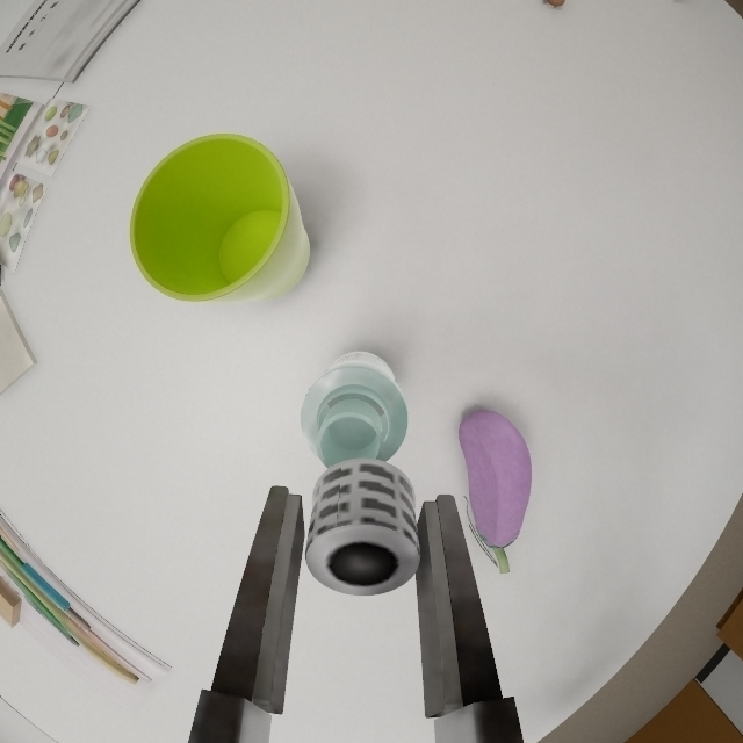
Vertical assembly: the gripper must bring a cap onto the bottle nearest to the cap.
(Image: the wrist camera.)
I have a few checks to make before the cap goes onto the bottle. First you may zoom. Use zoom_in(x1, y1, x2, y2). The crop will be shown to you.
zoom_in(220, 360, 460, 600)
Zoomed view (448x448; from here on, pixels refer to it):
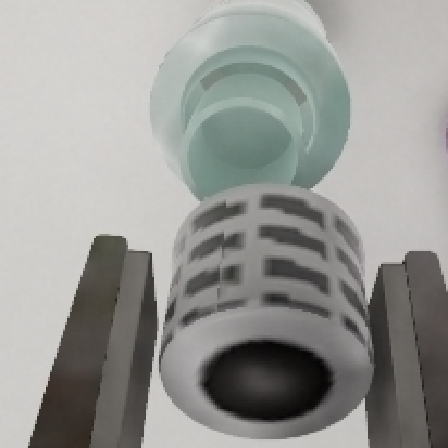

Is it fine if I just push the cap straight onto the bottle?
Not yet. Swing the cap's back end 14° nearer to the camera, pivoting on its leading end. Move the cap 5.1 mm to the left and 10.9 mm nearer to the camera. Then guide it straight on.
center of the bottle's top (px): x=242, y=159
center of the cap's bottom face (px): x=268, y=261
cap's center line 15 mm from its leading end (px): x=266, y=335
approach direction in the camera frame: [-0.01, -0.11, 0.99]
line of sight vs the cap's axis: 39°
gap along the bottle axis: 13.5 mm
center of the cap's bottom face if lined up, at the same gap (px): x=237, y=188
